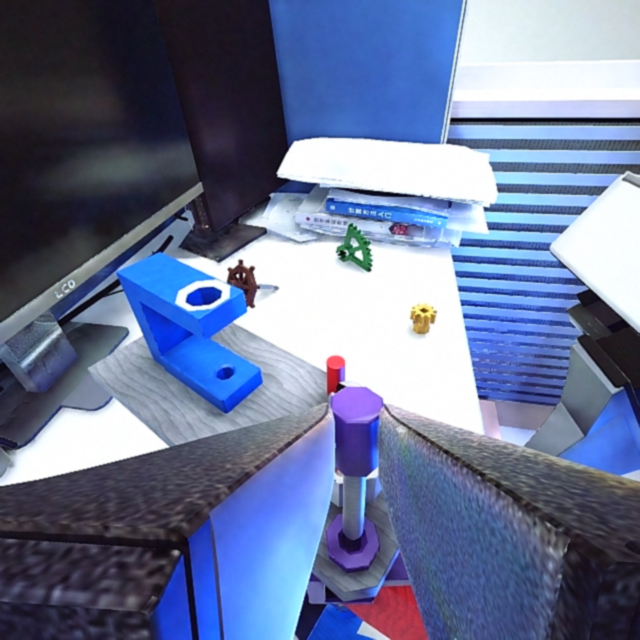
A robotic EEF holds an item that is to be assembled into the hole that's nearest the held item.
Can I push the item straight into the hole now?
Not yet. Tilt the item's rear end 7 degrees towards the camera, pivoting on its bottom. Move the item 0.5 mm towards the camera. Then push it straight in.
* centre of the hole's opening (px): (352, 538)
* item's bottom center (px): (352, 534)
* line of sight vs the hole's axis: 21 degrees
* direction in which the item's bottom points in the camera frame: [0.03, 0.85, 0.53]
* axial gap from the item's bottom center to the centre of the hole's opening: 1.9 mm
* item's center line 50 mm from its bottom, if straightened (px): (357, 455)
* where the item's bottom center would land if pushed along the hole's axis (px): (352, 536)
